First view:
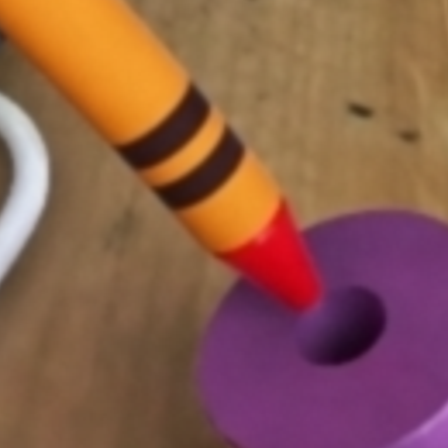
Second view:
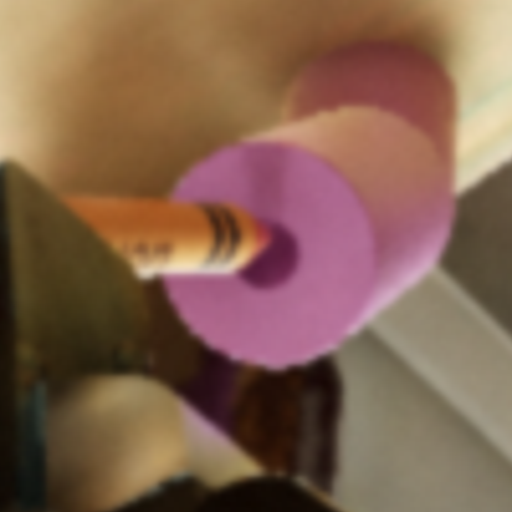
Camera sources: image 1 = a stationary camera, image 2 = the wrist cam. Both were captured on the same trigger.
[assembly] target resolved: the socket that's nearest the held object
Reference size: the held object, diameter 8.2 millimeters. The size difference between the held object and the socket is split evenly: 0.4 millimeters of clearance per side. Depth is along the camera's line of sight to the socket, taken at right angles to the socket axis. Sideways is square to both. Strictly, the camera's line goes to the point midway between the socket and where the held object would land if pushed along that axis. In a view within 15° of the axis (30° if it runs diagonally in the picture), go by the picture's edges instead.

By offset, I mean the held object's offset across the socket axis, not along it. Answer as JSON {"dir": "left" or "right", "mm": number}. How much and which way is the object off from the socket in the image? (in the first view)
{"dir": "left", "mm": 1.4}
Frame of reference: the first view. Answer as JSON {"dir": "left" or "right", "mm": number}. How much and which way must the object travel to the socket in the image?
{"dir": "right", "mm": 1.4}
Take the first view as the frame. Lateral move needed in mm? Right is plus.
1.4 mm
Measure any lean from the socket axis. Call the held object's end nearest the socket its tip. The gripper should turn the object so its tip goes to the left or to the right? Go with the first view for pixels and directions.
So the tip goes to the left.
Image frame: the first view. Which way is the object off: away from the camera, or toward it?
away
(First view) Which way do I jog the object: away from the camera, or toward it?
toward
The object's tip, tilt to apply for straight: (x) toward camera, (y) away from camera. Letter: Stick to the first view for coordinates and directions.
y
